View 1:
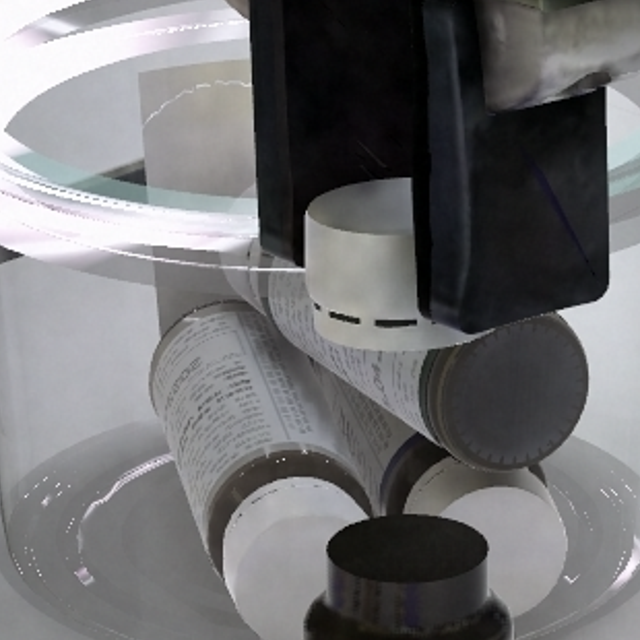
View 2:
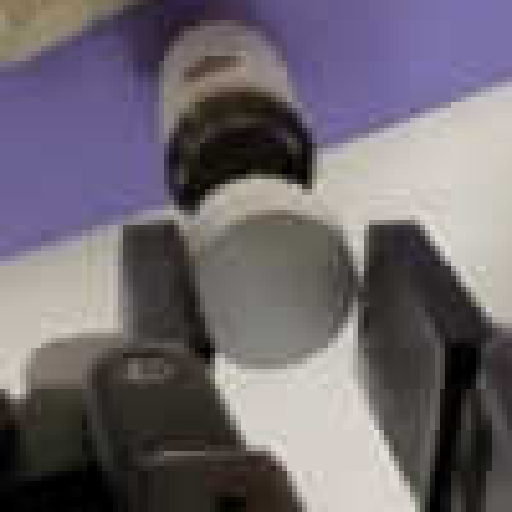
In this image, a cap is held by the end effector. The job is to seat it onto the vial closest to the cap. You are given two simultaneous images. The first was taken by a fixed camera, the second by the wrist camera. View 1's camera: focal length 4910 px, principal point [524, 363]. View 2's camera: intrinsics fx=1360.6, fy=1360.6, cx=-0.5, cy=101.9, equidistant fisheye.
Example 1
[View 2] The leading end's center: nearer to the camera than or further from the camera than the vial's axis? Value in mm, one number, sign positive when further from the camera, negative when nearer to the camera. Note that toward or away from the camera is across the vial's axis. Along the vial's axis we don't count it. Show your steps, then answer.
View 2: leading end at [257, 251], vial at [245, 185]
View 1: leading end at [407, 321], vial at [407, 547]
Let g be the gap along the axis, d the offset away from view 2's camera, and s the offset to the right in view 2
s ≈ -0.3 mm
In view 2 it looks 8.7 mm out along the axis: 0.32 g + 0.95 d = 8.7
In view 1 it looks 24.8 mm out along the axis: 0.91 g + 0.33 d + 0.27 s = 24.8
Solving: g = 27.4 mm, d = -0.1 mm
=> -0.1

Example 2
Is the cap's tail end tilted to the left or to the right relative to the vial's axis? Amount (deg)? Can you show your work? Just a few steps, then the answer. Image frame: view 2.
Leading end at [257, 251]
10 mm back along its center line: [269, 281]
If it were straight, that would be at [263, 280]
The difference has a component of 6.0 px to the right
At about 8.13 px/mm, that's 6.0 / 8.13 = 0.7 mm
Its tail end leans asin(0.7 / 10) = 4° that way, so its leading end points to the left
=> right, 4°
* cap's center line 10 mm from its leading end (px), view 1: [403, 235]
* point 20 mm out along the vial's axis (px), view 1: [407, 383]
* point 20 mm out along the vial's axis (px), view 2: [255, 232]
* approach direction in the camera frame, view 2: [0.10, -0.26, 0.96]
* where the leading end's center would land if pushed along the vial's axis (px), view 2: [243, 184]
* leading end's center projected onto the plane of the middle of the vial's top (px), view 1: [407, 549]

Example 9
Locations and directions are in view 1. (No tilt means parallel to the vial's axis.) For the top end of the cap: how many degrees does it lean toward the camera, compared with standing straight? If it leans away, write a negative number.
-4°

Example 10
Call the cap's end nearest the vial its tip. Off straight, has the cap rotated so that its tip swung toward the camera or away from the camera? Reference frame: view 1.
Toward the camera
